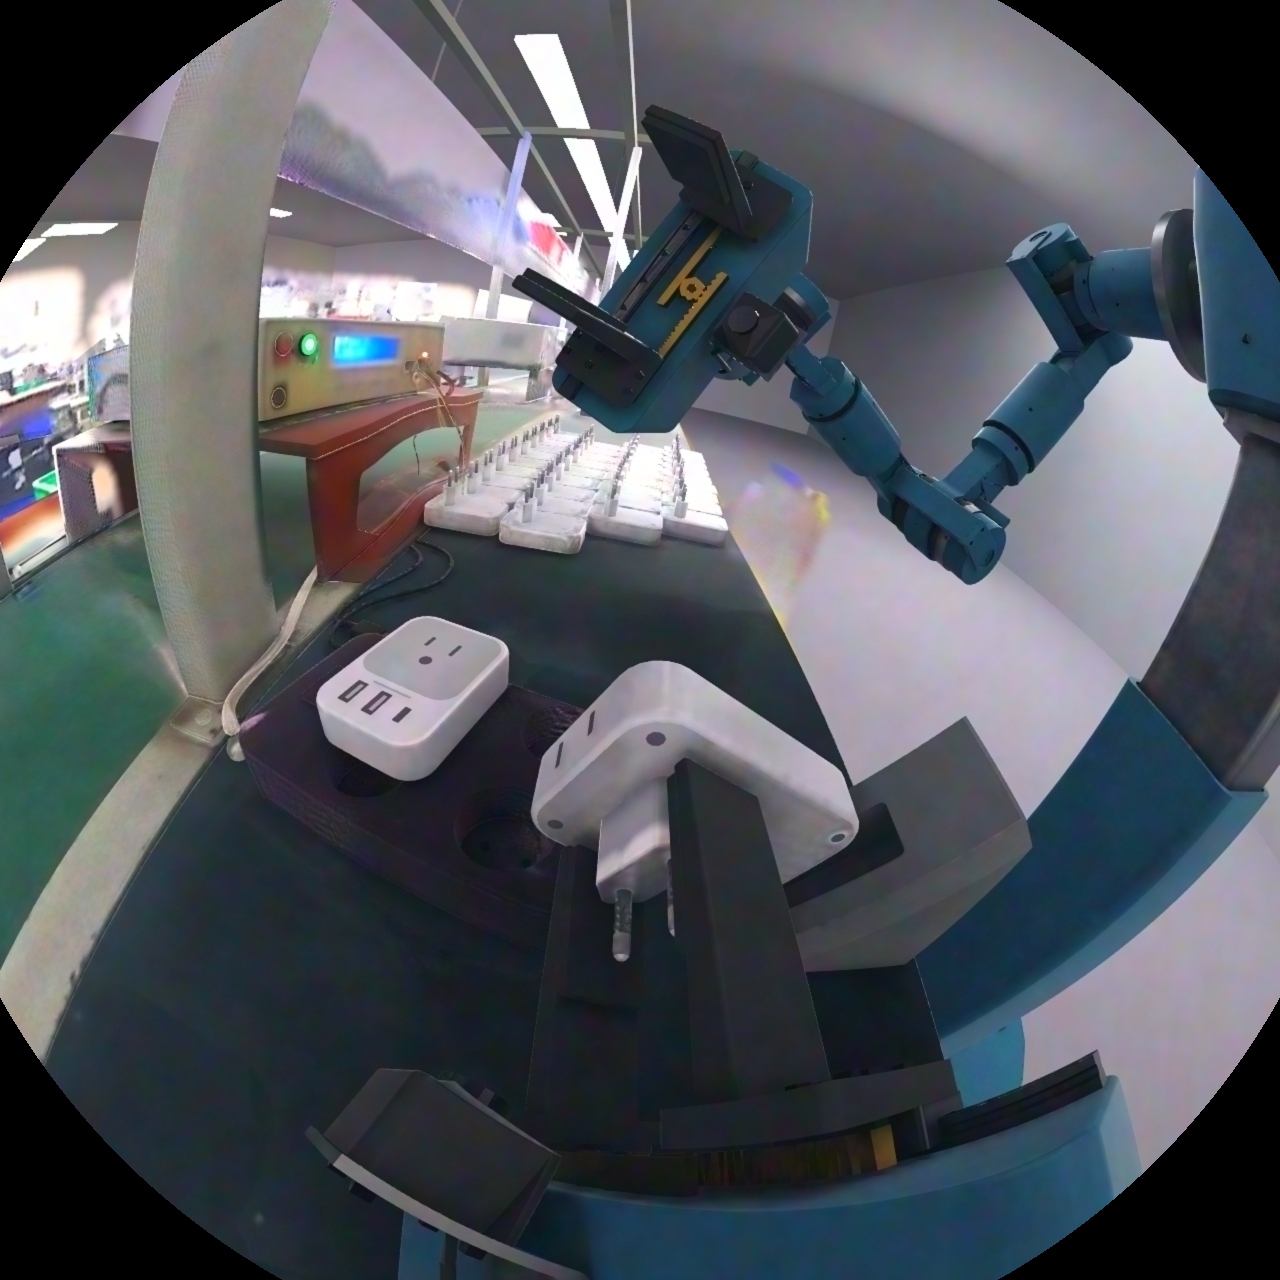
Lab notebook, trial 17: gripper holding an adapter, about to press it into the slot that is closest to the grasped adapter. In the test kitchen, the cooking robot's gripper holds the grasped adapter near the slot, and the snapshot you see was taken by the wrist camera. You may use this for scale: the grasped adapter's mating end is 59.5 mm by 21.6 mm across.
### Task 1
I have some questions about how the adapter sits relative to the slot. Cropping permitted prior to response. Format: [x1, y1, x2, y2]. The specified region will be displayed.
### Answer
[500, 580, 980, 1060]
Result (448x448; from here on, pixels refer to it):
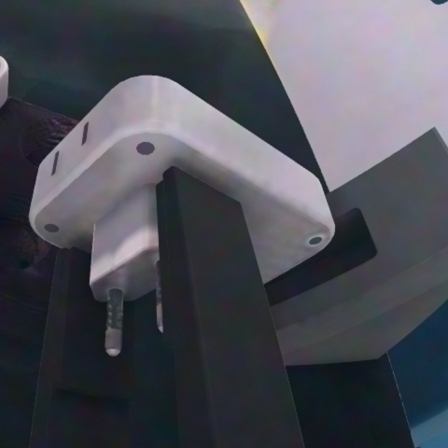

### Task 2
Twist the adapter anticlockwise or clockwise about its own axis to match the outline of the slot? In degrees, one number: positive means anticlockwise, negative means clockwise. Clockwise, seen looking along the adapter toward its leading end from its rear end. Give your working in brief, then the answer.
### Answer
Across its leading end, its midline runs from (228, 279) to (326, 219)
Matched to the slot, that would run from (228, 279) to (326, 220)
So it's rolled about 0°
So: 0

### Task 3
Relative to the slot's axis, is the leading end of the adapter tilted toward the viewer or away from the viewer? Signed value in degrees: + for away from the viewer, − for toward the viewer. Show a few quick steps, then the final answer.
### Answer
Leading end at (275, 252)
50 mm back along its center line: (169, 201)
If it were straight, that would be at (192, 202)
The difference has a component of 21.8 px away from the viewer
At about 2.39 px/mm, that's 21.8 / 2.39 = 9.1 mm
Its rear end leans asin(9.1 / 50) = 10° that way, so its leading end points toward the viewer
So: -10

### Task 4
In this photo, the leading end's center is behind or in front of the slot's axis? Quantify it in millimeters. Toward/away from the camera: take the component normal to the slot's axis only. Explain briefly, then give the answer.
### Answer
Leading end at (275, 252), slot at (297, 265)
Gap along the axis ≈ 15.9 mm
Pushed straight in, it lands at (294, 263)
Its miss has a component of 4.1 px away from the viewer
Scale that way ≈ 2.2 px/mm
Offset = 4.1 / 2.2 = 1.9 mm
So: Behind, 1.9 mm

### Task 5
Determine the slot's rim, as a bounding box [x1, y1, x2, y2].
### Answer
[227, 204, 378, 320]

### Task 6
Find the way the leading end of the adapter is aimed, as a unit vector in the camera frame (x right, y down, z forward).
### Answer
[0.79, 0.52, 0.33]

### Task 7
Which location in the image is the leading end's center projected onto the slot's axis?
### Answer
(278, 254)
